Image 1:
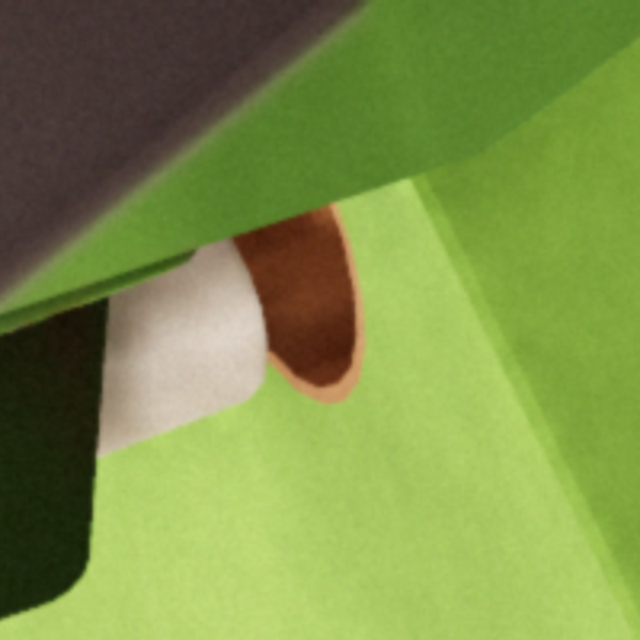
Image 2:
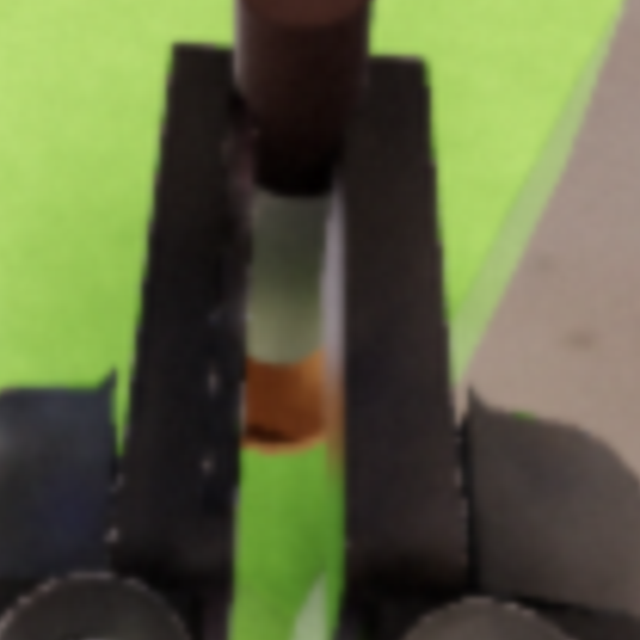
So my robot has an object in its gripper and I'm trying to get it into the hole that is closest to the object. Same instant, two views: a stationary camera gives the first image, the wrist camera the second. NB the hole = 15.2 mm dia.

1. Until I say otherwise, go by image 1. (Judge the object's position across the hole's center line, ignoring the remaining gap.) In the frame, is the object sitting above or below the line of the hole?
Below

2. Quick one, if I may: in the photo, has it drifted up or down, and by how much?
Down, 2 mm

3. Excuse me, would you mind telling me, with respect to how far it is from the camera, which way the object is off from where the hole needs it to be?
Too far from the camera

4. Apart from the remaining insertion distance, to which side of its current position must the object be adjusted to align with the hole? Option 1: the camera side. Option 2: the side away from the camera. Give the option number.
1
